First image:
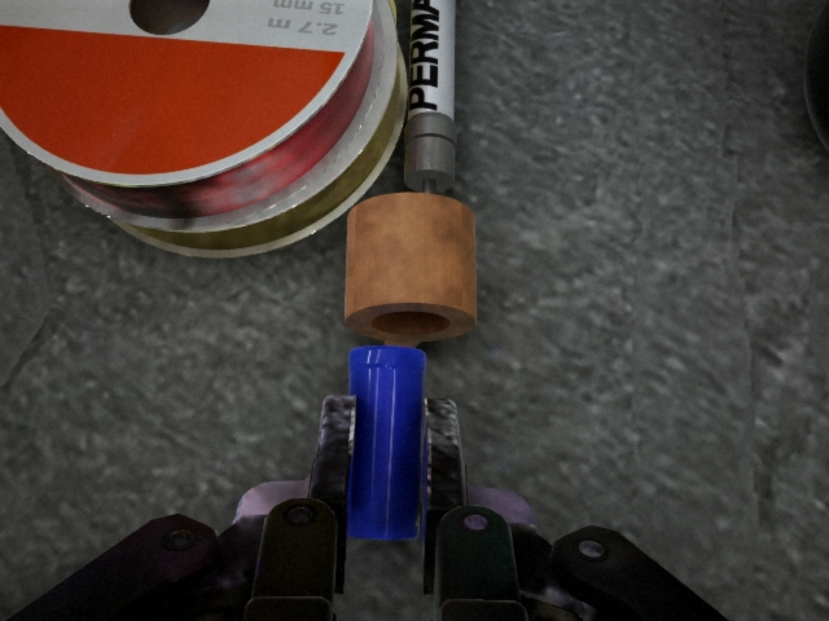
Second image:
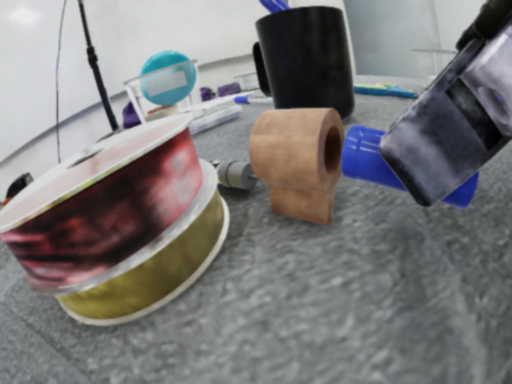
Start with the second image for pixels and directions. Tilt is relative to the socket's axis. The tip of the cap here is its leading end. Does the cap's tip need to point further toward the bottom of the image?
Yes
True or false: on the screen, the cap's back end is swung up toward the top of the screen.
False
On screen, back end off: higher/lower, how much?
Lower, 7°
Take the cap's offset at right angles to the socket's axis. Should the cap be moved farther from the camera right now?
Yes
